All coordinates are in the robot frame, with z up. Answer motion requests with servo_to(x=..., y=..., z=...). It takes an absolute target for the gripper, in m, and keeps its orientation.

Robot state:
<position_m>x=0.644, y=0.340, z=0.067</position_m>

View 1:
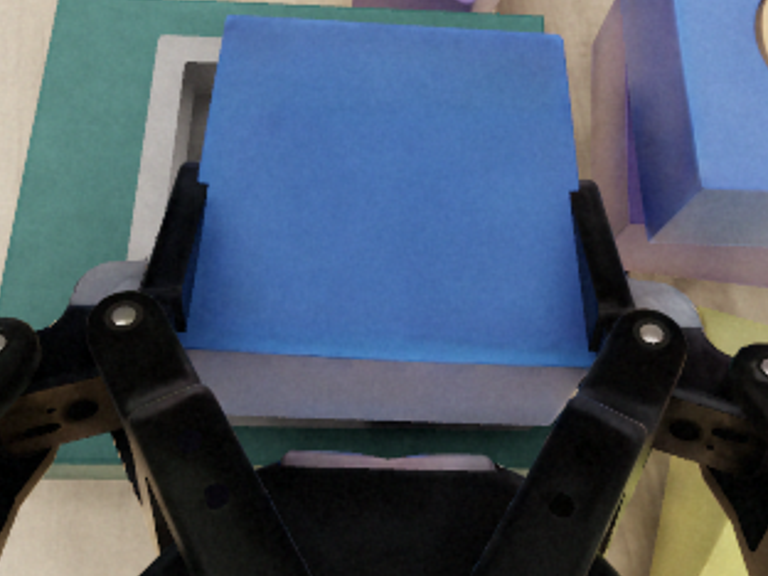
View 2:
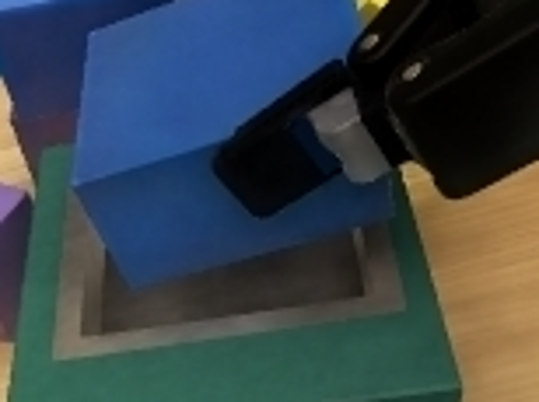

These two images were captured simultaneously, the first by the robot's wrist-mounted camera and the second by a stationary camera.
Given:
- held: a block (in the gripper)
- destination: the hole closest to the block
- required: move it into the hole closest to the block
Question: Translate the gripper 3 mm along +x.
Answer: servo_to(x=0.647, y=0.340, z=0.067)
